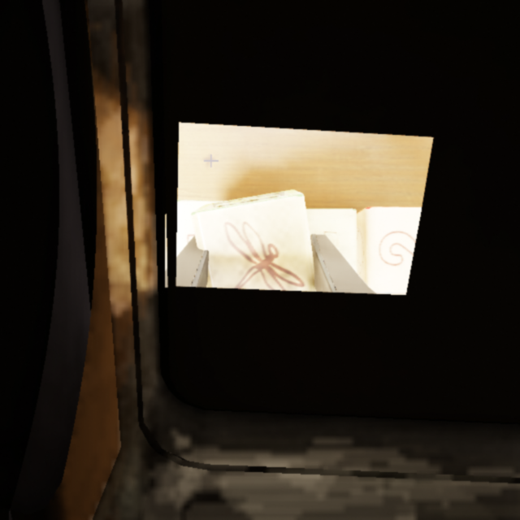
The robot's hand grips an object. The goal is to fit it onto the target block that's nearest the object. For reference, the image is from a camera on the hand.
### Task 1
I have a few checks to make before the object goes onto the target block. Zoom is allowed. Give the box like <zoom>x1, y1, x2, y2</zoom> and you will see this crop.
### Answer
<zoom>60, 110, 310, 360</zoom>
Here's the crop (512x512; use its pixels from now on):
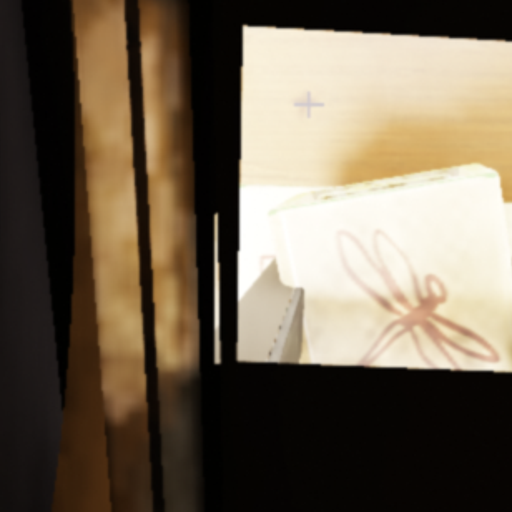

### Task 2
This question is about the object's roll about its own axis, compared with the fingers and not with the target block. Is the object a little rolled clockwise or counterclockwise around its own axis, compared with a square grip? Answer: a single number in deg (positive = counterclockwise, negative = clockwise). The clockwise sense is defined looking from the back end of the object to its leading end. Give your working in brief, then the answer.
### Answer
Across its leading end, its midline runs from (312, 285) to (491, 255)
Square in the fingers, that would run from (310, 266) to (492, 274)
So it's rolled about 12° counterclockwise
So: 12

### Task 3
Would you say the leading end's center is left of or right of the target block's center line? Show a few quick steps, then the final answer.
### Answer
Leading end at (401, 270), target block at (319, 274)
Gap along the axis ≈ 5.5 mm
Pushed straight on, it lands at (401, 273)
Its miss has a component of 82.1 px right
Scale that way ≈ 5.94 px/mm
Offset = 82.1 / 5.94 = 13.8 mm
So: Right

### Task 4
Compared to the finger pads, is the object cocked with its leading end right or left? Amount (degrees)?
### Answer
Right, 1°

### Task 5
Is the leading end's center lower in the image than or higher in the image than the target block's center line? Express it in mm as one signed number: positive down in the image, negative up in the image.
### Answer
-0.1

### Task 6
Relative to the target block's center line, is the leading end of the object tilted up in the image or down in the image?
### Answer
Up

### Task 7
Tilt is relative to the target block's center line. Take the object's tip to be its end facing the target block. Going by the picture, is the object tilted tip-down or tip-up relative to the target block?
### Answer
tip-up

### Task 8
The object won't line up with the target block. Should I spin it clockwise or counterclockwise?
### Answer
Spin it 11° clockwise.

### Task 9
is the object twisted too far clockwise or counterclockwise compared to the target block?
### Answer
counterclockwise
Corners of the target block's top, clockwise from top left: (236, 182), (408, 186), (403, 366), (230, 362)
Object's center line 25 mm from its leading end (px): (401, 300)
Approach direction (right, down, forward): [-0.01, 0.05, 1.00]
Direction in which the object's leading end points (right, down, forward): [-0.01, -0.20, 0.98]
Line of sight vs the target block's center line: 7°
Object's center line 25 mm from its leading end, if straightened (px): (401, 254)
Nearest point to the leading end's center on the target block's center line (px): (316, 271)
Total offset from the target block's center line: 13.8 mm
